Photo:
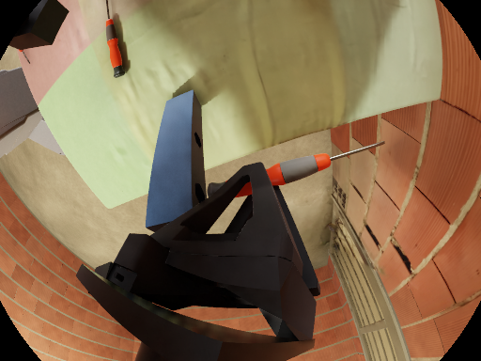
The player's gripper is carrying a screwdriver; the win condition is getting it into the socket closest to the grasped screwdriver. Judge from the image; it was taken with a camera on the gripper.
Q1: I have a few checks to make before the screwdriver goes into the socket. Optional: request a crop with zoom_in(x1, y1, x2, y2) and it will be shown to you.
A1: zoom_in(190, 110, 310, 230)
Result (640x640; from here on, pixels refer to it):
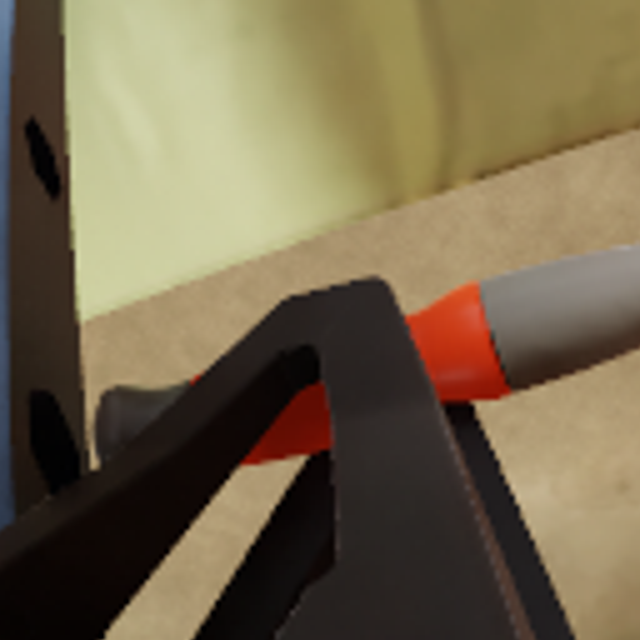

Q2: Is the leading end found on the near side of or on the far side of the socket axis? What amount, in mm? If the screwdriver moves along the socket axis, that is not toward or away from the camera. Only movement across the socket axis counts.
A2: far side, 0.1 mm

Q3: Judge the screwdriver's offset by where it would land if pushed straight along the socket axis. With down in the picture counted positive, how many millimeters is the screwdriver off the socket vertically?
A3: 2.3 mm

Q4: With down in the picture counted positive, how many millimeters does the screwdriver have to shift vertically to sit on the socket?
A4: -2.3 mm

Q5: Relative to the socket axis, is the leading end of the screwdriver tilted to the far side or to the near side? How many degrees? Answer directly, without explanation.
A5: far side, 12 degrees

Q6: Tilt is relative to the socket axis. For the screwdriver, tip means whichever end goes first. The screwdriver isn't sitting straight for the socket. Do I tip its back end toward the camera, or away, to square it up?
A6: Away

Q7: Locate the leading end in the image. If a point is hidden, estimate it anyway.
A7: [113, 449]

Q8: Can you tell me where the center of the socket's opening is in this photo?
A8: [56, 449]

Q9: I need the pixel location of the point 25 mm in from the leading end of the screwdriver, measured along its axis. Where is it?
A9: [281, 400]

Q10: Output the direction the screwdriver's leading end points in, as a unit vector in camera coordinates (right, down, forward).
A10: [-0.91, 0.28, 0.31]

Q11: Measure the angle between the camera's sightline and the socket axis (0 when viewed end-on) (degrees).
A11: 71 degrees

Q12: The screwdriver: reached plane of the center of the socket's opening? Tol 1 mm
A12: no

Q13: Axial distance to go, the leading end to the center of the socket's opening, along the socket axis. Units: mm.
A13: 8.0 mm

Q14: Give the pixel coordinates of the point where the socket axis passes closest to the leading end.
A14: [108, 433]

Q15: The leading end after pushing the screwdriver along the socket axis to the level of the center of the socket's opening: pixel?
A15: [60, 465]
